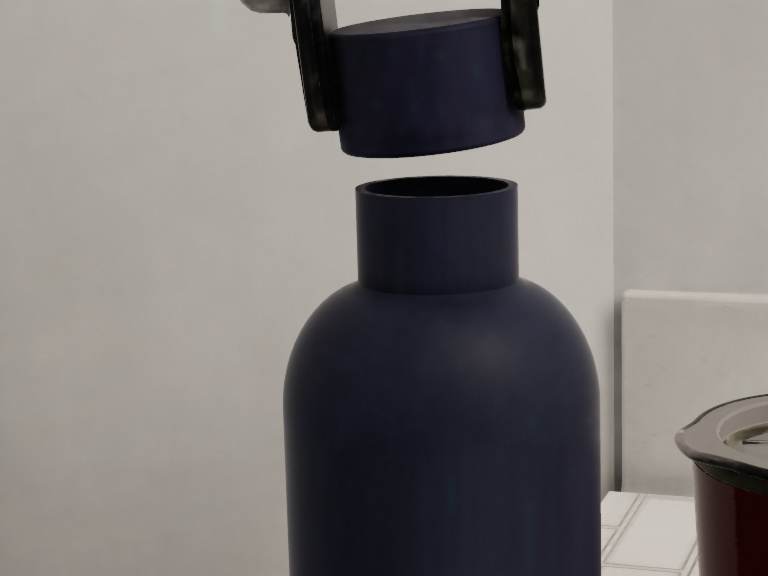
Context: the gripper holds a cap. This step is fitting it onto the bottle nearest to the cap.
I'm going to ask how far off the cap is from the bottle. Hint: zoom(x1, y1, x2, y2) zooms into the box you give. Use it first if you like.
zoom(260, 0, 590, 330)
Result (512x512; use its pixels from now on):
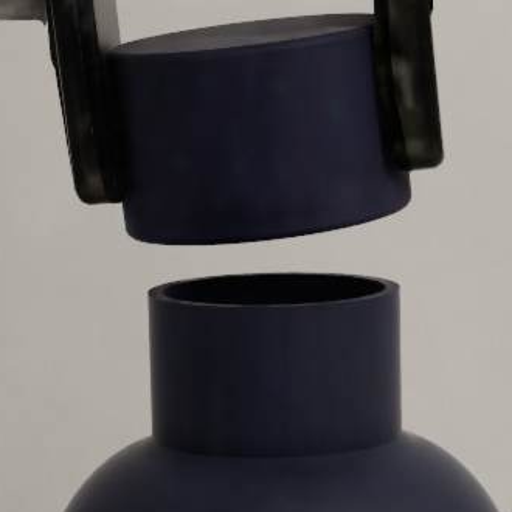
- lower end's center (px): [269, 219]
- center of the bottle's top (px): [273, 288]
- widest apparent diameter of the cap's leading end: 287 px
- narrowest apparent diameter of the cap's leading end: 43 px
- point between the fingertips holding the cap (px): [263, 187]
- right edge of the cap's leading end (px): [412, 202]
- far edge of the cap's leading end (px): [268, 198]
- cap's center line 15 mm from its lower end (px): [257, 117]
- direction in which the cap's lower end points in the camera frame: [0.12, 0.97, 0.22]
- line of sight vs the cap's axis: 81°
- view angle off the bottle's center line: 82°
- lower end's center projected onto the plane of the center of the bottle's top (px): [270, 279]
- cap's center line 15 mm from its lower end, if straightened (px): [266, 116]
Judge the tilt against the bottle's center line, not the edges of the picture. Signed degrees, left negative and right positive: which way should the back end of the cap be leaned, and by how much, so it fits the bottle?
+5°
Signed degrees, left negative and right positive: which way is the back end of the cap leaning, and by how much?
-5°
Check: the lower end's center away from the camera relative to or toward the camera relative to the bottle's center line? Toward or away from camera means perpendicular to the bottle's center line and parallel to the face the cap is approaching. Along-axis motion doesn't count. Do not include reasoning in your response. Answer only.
away
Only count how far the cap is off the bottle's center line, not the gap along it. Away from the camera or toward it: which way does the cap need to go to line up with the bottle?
toward
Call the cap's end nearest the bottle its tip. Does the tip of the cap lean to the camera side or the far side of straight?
It leans to the far side, by 2°.
